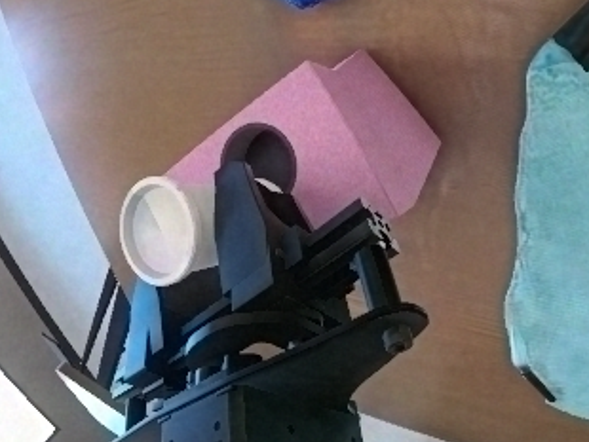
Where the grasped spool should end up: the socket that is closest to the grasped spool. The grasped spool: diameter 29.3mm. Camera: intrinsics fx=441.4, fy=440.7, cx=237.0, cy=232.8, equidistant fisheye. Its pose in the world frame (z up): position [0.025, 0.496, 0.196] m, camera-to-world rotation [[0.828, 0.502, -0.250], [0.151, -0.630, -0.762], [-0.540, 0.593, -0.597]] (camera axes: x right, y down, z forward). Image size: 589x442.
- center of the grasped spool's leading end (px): (256, 220)
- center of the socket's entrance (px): (256, 166)
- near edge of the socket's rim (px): (291, 158)
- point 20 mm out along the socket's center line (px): (226, 170)
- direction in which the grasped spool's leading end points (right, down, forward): [0.58, -0.08, 0.81]
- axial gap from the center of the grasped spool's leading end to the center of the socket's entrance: 12.9 mm
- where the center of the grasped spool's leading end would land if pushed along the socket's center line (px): (273, 214)
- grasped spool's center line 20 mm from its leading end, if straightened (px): (223, 230)
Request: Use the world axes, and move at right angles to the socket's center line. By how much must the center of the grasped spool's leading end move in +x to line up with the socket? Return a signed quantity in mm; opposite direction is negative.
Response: -14.3
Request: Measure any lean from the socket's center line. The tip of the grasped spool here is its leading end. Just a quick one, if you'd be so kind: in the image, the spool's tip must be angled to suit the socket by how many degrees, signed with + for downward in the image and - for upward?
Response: -6°
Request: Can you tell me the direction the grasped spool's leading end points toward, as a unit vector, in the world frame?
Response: [0.23, -0.48, -0.85]
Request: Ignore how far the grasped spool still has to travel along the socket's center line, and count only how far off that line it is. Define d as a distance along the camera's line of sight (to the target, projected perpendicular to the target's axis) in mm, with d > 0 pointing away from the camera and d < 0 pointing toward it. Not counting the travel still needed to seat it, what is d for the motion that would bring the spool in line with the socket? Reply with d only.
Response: 2.7
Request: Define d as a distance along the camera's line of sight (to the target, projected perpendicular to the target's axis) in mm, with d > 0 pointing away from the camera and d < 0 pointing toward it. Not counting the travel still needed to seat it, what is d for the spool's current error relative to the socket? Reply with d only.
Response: -2.7
